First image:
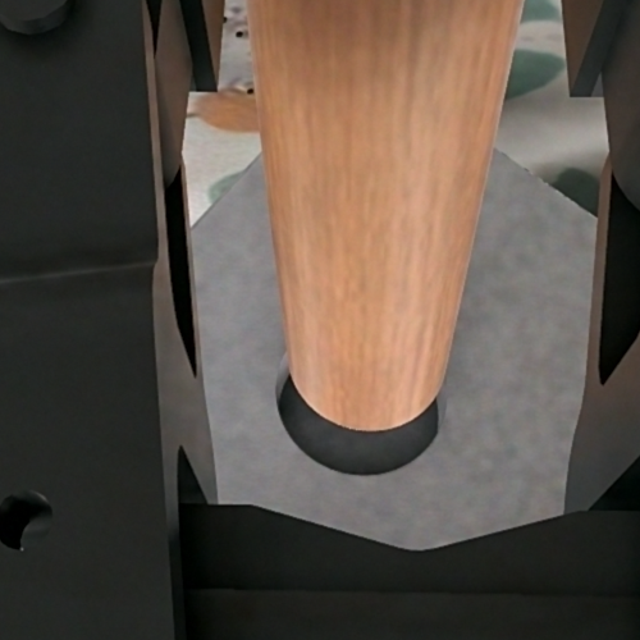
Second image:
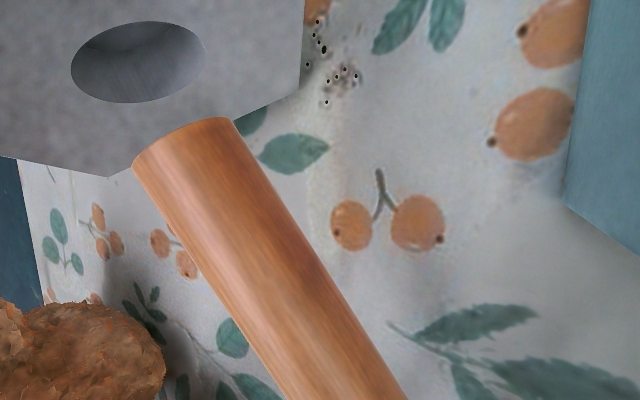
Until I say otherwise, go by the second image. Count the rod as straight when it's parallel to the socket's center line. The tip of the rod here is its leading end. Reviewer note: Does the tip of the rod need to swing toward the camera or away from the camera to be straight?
The tip needs to swing 4° away from the camera.

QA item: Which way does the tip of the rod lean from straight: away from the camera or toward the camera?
The tip leans 4° toward the camera.

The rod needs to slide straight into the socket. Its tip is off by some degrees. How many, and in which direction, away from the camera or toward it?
4 degrees, toward the camera.

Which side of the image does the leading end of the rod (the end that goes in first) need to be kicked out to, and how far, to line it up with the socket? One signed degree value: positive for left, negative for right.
-6°

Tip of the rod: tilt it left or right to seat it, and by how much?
Right by 6°

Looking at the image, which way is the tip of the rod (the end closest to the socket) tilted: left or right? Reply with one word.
left
